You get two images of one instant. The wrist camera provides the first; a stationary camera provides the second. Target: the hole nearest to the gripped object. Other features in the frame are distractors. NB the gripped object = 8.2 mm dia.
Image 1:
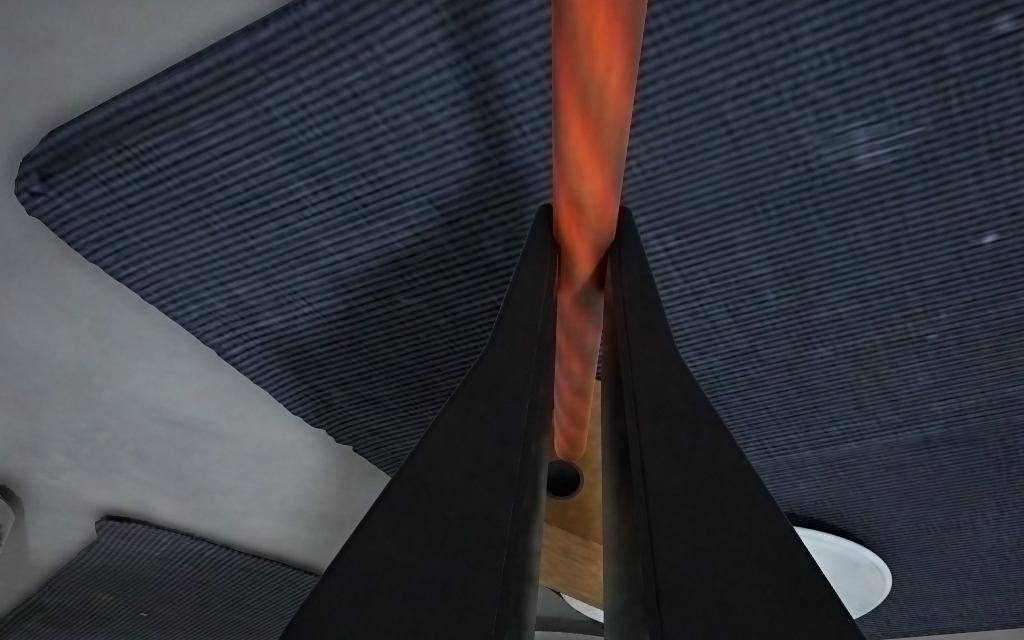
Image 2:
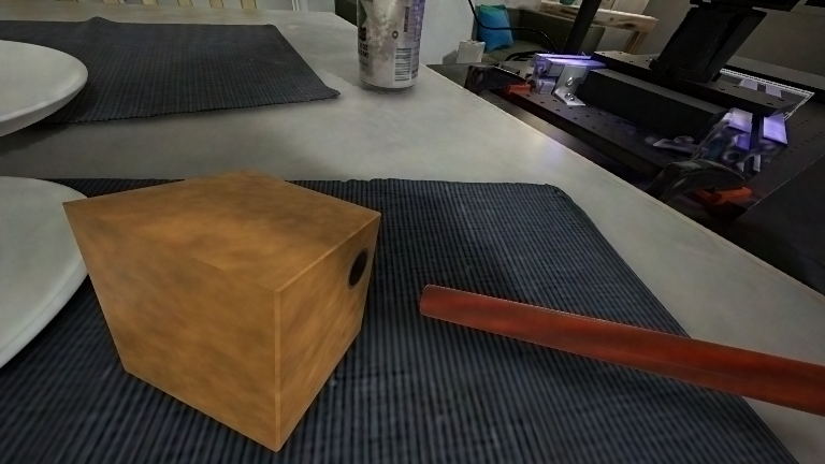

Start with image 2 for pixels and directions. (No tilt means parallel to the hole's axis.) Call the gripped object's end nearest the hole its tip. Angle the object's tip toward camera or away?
toward

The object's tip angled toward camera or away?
away

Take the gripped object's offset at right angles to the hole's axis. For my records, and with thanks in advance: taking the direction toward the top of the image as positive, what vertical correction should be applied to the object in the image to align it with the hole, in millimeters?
+1.4 mm

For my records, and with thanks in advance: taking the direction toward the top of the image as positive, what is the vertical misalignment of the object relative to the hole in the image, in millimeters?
-1.4 mm

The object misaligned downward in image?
Yes

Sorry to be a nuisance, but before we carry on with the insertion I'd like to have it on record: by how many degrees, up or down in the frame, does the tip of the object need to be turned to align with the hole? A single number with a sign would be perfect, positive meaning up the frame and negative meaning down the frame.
+7°

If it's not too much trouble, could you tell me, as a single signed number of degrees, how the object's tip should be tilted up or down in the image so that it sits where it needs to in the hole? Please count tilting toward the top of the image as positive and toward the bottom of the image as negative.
+7°

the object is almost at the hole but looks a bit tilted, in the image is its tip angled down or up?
its tip is angled down.

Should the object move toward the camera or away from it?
away
